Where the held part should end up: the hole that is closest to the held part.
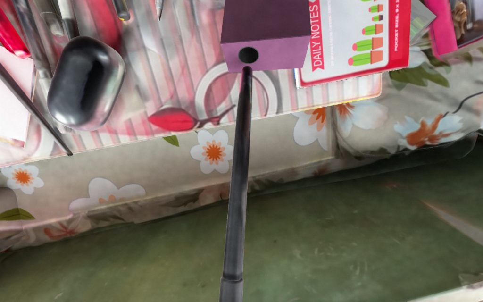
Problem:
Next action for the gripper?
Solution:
Swing the held part's back end 3° further from the camera, pivoting on its leading end. Move the held part 3.0 mm nearer to the camera. Then guide it straight in.
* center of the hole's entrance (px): (248, 55)
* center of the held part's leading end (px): (247, 69)
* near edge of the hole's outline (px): (249, 47)
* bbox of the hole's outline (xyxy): [238, 47, 258, 63]
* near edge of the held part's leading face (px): (247, 64)
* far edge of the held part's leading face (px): (247, 73)
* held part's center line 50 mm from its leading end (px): (242, 135)
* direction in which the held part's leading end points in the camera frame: [0.07, -0.94, 0.33]
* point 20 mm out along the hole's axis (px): (247, 80)
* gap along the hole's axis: 8.3 mm
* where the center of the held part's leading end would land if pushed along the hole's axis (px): (247, 59)
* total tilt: 3°
